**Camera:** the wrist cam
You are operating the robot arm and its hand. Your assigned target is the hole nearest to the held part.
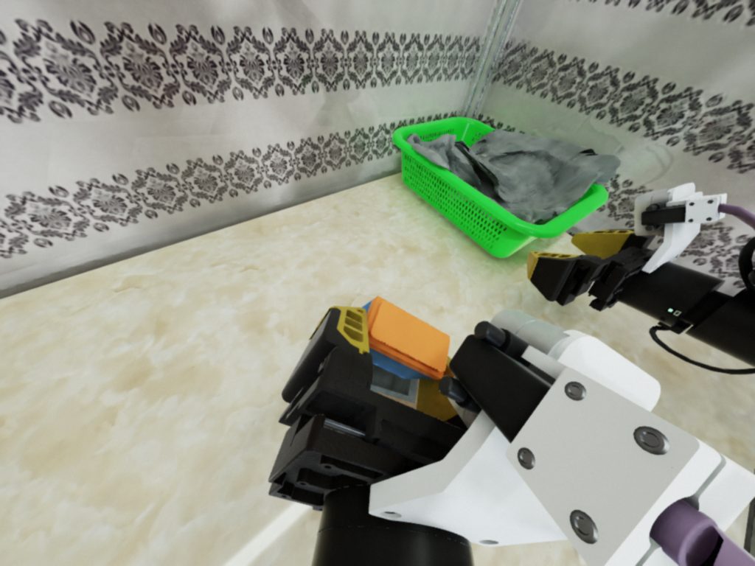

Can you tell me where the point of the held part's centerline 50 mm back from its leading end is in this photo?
[411, 336]
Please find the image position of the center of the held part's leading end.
[379, 345]
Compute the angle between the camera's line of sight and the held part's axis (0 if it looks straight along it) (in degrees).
27 deg
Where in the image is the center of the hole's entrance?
[378, 361]
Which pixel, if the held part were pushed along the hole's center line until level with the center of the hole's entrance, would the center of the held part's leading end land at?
[378, 345]
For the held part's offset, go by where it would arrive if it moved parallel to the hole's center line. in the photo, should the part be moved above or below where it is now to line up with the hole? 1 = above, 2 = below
2
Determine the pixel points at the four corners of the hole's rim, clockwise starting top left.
[347, 327], [414, 353], [408, 395], [333, 372]
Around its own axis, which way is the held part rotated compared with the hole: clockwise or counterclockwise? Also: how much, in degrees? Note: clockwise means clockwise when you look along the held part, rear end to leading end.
clockwise, 6 deg
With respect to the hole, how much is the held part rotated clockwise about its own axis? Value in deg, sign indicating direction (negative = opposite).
6
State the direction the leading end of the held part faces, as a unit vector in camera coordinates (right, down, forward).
[-0.43, 0.36, 0.83]
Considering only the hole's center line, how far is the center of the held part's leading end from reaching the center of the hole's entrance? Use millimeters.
1.4 mm
